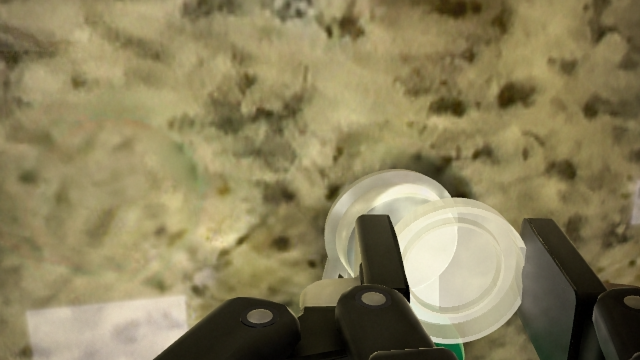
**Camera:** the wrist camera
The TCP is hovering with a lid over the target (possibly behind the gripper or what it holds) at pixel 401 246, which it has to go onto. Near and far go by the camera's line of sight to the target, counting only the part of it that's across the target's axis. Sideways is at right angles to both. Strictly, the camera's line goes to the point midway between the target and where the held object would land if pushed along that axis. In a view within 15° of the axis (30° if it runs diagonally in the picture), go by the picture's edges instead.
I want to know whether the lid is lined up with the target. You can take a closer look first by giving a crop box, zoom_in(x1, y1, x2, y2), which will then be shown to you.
zoom_in(270, 10, 620, 360)
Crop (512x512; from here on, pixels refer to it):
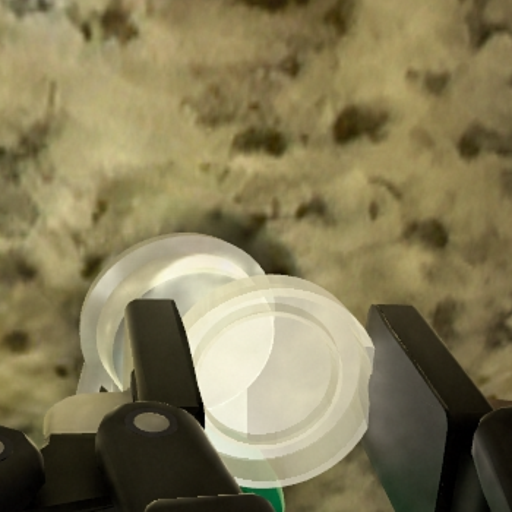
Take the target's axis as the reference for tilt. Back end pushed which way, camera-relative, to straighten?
Away from the camera.
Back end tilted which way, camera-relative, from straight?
Toward the camera.
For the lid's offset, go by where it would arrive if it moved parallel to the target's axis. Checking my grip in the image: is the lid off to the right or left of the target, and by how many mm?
Right, 6.3 mm
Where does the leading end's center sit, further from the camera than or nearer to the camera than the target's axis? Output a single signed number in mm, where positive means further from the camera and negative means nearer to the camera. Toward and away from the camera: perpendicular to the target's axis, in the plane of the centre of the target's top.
7.1
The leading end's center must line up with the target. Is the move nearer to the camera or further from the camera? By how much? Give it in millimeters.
nearer, 7.1 mm
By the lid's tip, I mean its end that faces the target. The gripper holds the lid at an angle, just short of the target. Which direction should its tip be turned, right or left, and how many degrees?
Left, 7 degrees
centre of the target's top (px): (193, 345)
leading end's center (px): (262, 370)
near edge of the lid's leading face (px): (207, 291)
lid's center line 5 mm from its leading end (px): (269, 384)
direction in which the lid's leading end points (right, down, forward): [-0.03, -0.33, 0.94]
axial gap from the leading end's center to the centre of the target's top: 6.1 mm
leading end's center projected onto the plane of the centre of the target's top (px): (249, 352)
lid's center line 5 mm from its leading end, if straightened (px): (275, 385)
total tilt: 11°
